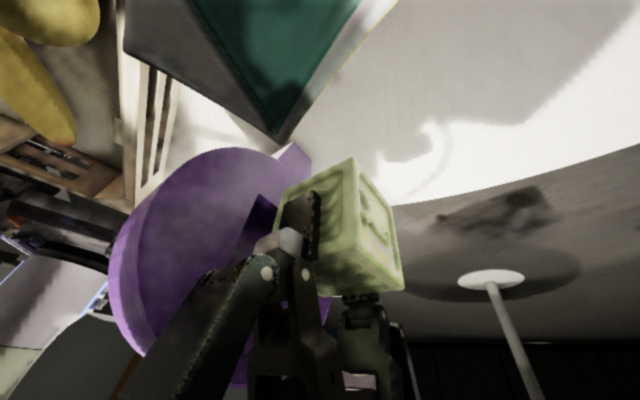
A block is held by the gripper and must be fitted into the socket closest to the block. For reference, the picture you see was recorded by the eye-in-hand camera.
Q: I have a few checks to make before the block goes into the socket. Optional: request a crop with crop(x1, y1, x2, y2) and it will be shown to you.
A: crop(160, 110, 450, 400)
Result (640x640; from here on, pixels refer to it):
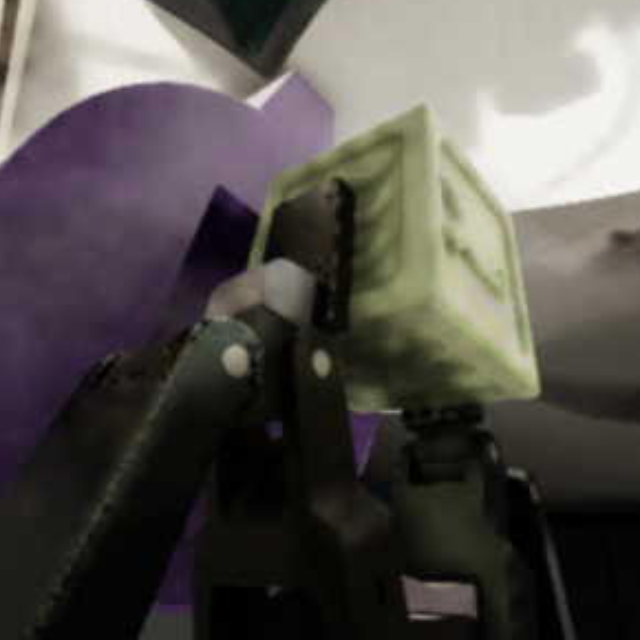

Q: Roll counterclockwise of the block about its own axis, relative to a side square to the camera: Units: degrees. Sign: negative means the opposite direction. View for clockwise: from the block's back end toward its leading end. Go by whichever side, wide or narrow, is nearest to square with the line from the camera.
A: -35

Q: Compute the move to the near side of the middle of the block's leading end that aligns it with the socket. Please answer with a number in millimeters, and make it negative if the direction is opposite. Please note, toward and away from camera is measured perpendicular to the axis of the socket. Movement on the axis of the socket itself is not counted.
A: 5

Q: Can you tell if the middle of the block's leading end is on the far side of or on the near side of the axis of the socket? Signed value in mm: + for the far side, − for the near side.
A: 5

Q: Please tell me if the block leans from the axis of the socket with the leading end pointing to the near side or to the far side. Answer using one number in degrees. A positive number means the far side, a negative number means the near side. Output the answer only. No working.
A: 0

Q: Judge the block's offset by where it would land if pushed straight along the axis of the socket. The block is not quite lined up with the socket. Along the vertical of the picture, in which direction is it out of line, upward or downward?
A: Downward

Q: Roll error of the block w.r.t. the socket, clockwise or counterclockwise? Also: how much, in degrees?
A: Counterclockwise, 2°
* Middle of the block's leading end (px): [314, 294]
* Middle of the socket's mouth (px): [255, 297]
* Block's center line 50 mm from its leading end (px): [468, 250]
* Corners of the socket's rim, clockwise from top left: [217, 182], [324, 266], [294, 416], [144, 348]
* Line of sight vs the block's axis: 51°
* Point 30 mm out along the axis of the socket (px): [328, 276]

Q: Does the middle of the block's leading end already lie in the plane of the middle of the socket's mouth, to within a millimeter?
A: No
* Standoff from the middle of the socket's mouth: 20 mm
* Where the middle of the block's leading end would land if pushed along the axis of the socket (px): [268, 306]
